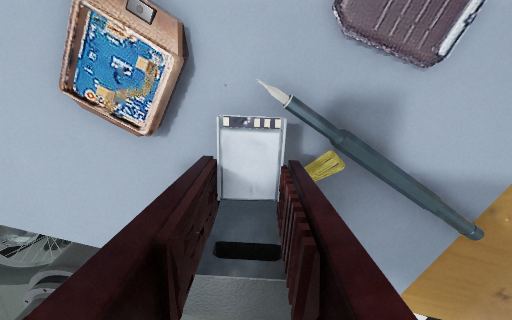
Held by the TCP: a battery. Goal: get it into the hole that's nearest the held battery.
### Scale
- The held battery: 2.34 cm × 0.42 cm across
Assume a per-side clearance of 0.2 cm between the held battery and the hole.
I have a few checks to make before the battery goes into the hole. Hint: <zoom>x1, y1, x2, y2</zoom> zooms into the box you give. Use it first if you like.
<zoom>120, 70, 370, 320</zoom>
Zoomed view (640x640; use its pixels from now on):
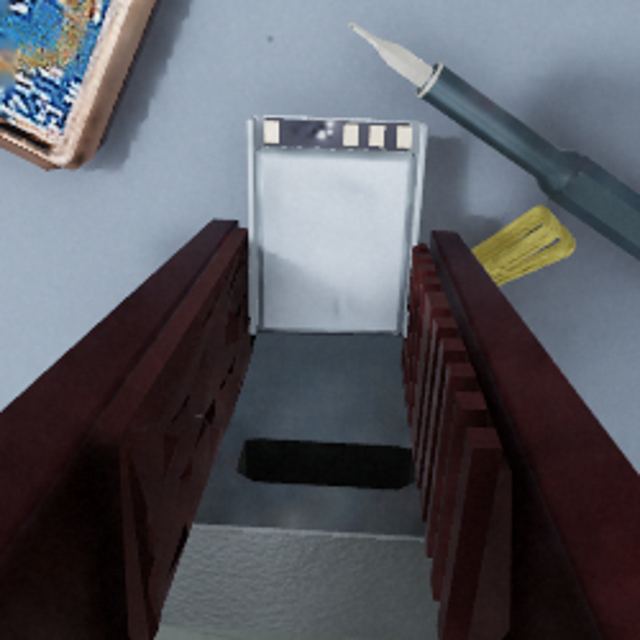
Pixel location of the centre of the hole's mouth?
[327, 463]
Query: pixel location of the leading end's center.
[330, 333]
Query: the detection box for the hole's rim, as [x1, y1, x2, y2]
[233, 437, 417, 491]
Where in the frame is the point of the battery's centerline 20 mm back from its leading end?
[334, 201]
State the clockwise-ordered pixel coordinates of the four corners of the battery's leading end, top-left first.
[252, 325], [407, 329], [411, 341], [248, 337]
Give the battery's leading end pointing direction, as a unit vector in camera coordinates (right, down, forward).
[-0.04, 0.96, 0.28]
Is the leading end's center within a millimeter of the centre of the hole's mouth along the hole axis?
No
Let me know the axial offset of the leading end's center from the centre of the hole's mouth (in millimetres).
21.0 mm
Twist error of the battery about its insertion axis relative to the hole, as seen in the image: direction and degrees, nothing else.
counterclockwise 3.2°
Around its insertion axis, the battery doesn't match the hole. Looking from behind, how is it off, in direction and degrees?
Counter-clockwise by 3.2°
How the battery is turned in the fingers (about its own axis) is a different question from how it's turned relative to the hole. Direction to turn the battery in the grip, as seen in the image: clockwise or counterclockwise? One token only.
clockwise
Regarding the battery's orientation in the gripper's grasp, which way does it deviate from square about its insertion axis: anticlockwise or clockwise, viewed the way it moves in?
Anticlockwise
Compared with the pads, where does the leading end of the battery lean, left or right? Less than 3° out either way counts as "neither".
neither
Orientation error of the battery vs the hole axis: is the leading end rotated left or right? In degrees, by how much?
Left, 0.2°
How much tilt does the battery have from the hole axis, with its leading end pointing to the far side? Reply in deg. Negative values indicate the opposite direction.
-8.6
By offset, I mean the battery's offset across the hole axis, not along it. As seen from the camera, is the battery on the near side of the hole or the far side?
far
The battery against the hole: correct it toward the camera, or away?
toward the camera
